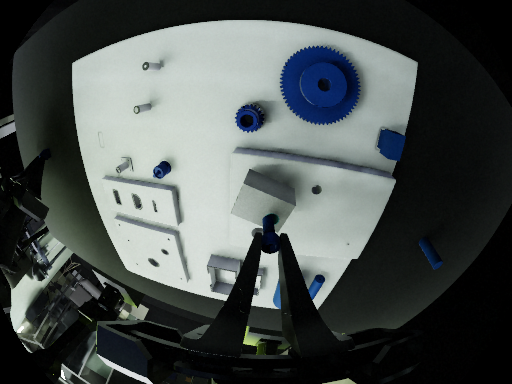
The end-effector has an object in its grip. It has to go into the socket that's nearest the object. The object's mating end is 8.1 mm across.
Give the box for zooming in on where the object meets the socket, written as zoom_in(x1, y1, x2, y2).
zoom_in(210, 170, 310, 270)
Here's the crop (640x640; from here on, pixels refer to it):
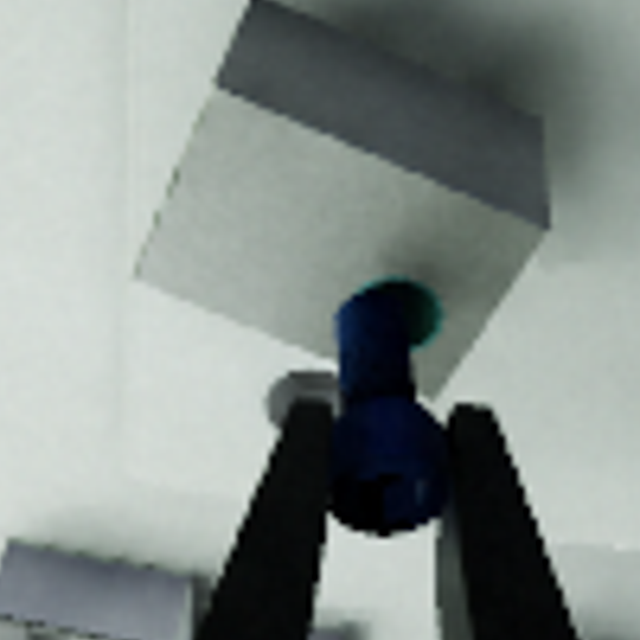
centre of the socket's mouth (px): (395,316)
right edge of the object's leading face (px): (405,315)
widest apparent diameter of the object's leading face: 71 px
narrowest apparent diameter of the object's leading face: 54 px
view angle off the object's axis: 40°
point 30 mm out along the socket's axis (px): (376,495)
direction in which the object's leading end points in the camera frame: [-0.02, -0.52, 0.85]
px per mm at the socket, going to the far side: 6.6
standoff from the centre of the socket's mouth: 5 mm
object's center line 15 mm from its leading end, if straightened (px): (358,401)

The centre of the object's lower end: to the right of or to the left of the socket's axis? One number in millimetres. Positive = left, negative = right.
+3

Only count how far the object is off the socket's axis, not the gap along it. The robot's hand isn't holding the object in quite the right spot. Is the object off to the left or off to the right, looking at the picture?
It's off to the left.

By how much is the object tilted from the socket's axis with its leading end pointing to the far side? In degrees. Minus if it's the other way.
-1

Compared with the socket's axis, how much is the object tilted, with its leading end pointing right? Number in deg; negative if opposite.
-9

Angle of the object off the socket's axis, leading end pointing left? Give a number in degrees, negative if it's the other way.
+9

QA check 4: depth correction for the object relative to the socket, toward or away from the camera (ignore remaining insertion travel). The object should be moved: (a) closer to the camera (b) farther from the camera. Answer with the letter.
b

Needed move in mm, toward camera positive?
-4 mm
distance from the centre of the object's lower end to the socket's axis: 5 mm
